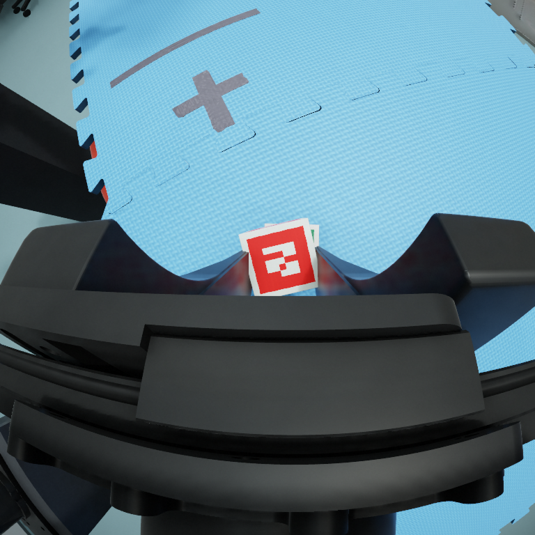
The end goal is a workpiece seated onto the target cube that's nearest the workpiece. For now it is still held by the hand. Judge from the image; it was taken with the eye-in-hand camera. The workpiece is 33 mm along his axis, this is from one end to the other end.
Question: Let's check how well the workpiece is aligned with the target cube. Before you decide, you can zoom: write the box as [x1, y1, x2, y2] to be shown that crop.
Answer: [230, 180, 350, 300]
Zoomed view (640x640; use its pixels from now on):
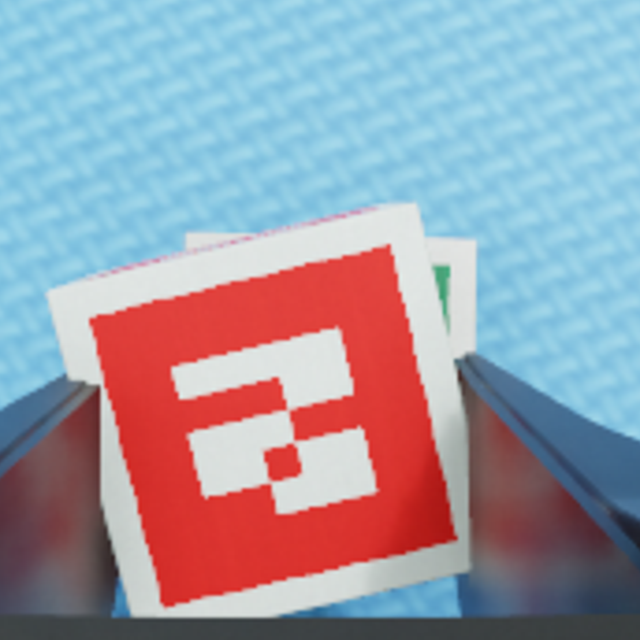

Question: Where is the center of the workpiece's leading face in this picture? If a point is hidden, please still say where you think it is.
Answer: x=278, y=383

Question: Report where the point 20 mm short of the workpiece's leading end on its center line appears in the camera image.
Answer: x=276, y=409

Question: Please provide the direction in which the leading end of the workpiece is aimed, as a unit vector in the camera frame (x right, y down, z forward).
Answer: [0.06, -0.18, 0.98]

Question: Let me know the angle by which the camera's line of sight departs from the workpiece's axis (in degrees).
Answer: 7.1°

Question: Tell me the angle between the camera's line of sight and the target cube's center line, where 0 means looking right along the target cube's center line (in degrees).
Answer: 3.9°

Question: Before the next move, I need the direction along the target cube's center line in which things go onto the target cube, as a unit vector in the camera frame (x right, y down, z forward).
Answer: [0.09, 0.01, 1.00]

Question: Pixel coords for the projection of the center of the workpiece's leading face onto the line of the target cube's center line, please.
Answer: x=327, y=377

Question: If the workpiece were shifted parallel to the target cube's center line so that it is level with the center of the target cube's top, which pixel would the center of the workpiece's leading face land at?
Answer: x=279, y=385

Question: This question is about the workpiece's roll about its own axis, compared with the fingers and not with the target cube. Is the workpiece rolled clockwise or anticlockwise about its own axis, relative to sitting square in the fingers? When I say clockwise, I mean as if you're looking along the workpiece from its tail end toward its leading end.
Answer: anticlockwise

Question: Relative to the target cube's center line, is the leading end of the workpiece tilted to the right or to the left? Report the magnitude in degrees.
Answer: left, 1.4°

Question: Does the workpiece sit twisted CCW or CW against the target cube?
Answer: It sits twisted 14.9° CCW.

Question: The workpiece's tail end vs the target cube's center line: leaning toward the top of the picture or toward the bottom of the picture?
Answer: down

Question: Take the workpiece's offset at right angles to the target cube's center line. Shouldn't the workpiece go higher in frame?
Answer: Yes

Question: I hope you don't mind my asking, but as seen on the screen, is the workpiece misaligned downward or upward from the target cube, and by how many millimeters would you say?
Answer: Downward, 1 mm

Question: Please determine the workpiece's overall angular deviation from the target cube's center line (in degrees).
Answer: 10.9°
